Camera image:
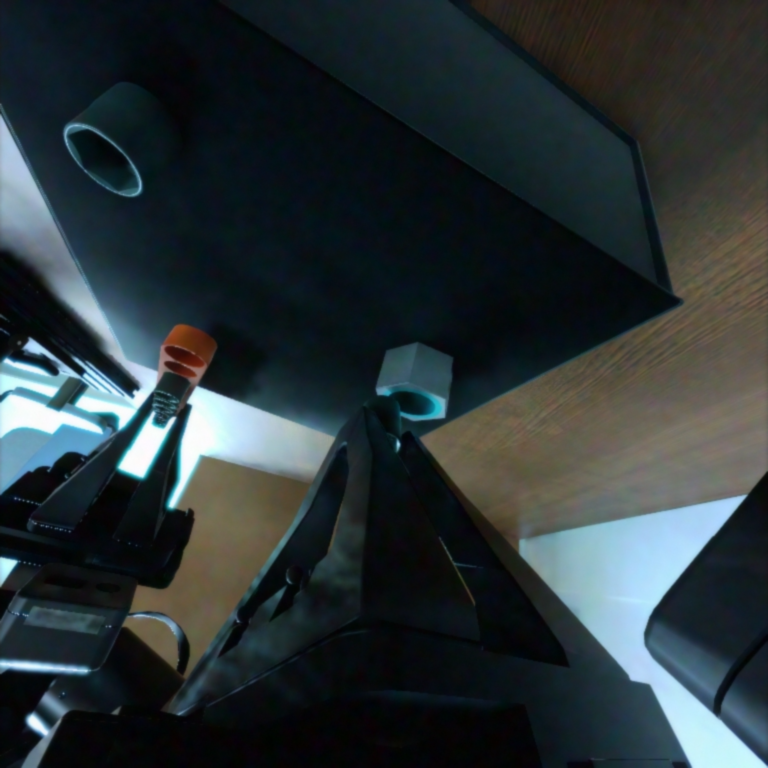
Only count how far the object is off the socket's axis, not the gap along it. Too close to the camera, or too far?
Too close.

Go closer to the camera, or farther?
Farther.

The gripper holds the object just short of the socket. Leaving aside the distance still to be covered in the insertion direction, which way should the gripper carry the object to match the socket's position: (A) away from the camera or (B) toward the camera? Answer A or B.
A

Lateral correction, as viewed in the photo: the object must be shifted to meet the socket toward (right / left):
Right

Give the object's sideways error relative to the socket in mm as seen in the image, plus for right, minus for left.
-10.7 mm

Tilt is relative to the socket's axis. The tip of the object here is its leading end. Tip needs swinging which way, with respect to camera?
Toward the camera.

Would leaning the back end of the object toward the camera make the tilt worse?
Yes

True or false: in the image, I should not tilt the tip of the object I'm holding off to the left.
True
